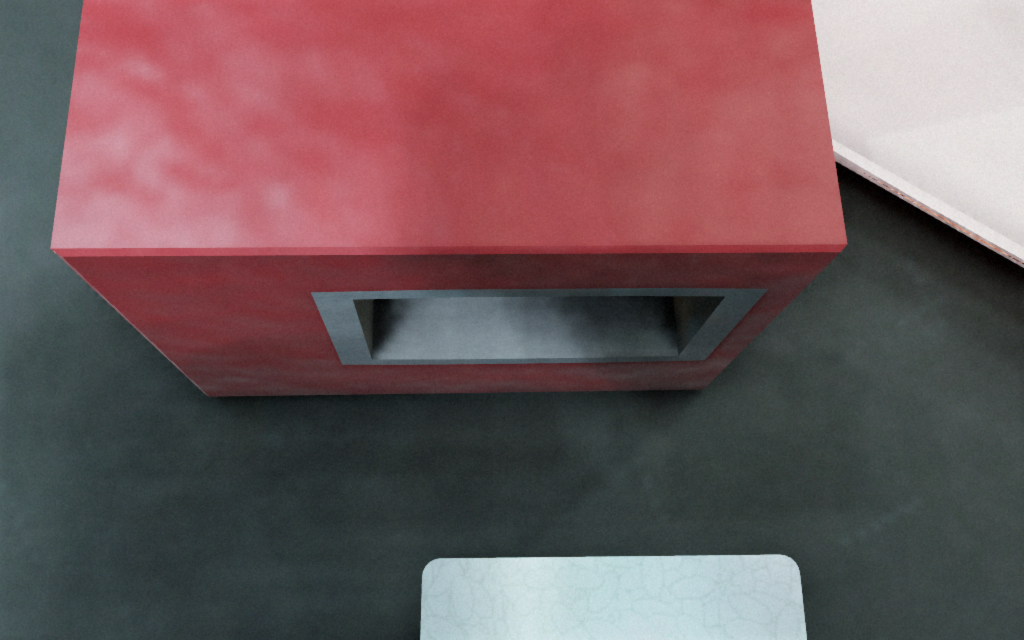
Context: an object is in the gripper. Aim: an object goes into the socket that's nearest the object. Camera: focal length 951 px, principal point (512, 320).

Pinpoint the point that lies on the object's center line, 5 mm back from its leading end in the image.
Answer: (606, 613)
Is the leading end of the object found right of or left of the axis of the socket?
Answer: Right
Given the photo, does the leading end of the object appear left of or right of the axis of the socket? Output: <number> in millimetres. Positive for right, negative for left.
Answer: 7
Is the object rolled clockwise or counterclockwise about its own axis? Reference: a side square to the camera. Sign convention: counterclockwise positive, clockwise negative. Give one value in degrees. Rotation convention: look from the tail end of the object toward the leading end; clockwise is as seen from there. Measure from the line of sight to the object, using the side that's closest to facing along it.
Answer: -2
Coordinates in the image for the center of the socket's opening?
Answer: (533, 330)
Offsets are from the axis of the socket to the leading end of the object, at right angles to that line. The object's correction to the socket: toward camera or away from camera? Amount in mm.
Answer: Toward camera, 3 mm.
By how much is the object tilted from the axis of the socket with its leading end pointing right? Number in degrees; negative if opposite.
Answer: 1
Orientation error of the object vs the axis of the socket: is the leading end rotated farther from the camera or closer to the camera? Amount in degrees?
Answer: Farther, 2°
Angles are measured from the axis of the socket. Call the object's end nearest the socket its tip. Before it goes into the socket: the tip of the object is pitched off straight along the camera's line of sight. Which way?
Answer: Away from the lens
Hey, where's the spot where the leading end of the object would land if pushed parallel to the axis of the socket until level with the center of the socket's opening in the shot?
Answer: (591, 336)
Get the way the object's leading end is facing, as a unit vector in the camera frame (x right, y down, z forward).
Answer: [0.00, -0.94, 0.35]
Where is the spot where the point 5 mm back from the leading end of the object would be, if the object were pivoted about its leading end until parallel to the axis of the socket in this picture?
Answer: (607, 613)
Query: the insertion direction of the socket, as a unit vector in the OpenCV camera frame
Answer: [-0.03, -0.95, 0.31]
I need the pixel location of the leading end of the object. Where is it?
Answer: (604, 566)
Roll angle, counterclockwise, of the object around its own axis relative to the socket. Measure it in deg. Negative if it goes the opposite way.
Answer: 6
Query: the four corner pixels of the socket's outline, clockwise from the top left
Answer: (352, 298), (726, 295), (677, 356), (372, 360)
